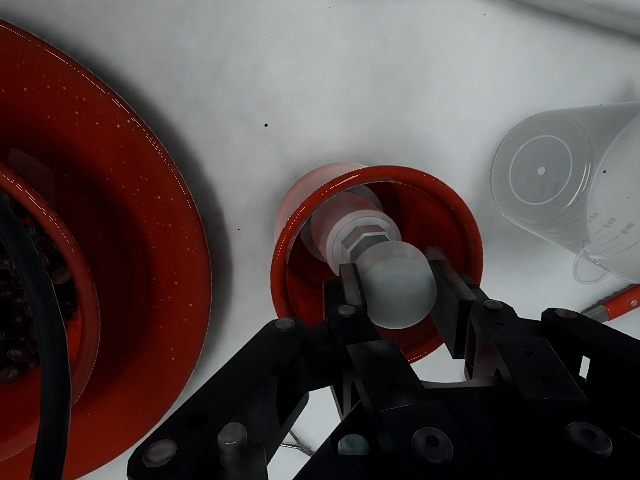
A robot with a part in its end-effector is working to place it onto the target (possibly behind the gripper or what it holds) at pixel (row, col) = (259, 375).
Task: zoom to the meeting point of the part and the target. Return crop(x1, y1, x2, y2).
crop(300, 210, 450, 360)
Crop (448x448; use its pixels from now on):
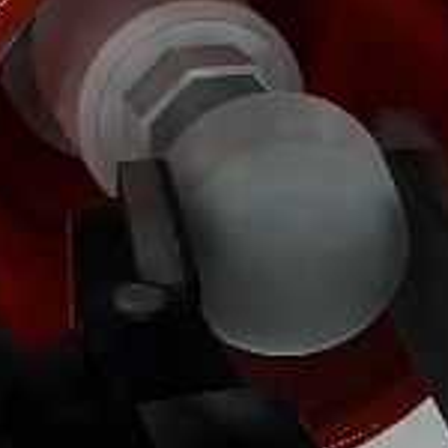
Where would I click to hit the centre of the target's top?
[224, 147]
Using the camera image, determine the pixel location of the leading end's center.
[270, 203]
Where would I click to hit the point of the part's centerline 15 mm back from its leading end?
[292, 256]
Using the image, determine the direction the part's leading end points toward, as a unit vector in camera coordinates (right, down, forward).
[-0.03, -0.35, 0.94]
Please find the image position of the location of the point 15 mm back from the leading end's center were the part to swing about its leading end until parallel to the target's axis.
[310, 247]
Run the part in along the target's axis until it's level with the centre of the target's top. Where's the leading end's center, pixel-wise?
[232, 161]
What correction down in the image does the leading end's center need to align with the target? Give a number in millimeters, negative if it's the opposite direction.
-2.3
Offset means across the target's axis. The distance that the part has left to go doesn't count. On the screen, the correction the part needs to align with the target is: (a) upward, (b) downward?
(a) upward
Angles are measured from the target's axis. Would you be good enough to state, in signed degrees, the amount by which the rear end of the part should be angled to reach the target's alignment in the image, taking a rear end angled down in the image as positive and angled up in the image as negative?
-4°
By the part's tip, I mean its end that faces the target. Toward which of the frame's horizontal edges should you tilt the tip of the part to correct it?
Toward the bottom edge
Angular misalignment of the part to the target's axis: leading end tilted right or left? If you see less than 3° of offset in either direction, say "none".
right
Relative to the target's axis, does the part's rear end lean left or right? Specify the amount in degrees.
left, 8°
